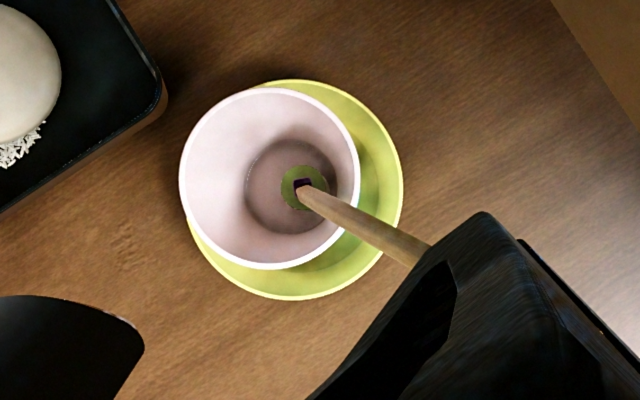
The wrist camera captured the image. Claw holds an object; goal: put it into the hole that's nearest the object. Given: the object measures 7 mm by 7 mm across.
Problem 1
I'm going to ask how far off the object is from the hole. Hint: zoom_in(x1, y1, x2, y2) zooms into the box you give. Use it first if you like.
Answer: zoom_in(260, 160, 360, 260)
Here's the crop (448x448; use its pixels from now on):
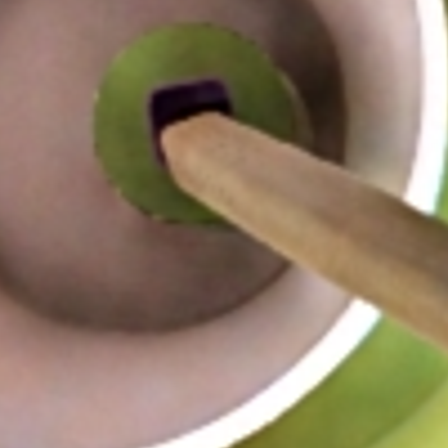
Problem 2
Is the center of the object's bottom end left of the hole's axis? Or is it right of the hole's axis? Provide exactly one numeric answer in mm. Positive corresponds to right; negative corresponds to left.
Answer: 1.1
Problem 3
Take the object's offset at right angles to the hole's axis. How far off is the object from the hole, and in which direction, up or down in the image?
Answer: 3.1 mm down
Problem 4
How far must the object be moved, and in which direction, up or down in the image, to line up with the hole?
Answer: 3.1 mm up
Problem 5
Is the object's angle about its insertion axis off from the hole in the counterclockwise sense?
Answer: Yes.
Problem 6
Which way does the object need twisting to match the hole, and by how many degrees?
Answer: Clockwise, 10°
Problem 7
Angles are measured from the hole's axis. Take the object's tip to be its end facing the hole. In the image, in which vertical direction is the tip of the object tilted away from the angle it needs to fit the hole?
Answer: Up
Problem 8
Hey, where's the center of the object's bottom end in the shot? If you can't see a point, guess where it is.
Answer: (196, 149)
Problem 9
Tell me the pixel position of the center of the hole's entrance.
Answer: (192, 123)
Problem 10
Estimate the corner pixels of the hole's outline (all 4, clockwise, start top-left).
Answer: (146, 91), (224, 77), (237, 155), (159, 168)
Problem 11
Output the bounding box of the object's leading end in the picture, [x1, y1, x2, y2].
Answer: [155, 107, 237, 190]
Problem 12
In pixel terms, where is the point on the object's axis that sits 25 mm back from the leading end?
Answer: (232, 168)
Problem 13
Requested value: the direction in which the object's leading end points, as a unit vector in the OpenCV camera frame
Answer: [-0.17, -0.09, 0.98]
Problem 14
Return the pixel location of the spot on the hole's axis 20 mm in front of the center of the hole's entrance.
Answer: (172, 111)
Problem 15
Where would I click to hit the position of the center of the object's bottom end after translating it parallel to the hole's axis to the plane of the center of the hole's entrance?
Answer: (201, 151)
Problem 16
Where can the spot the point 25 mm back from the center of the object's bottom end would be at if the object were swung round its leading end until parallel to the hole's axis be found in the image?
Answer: (171, 136)
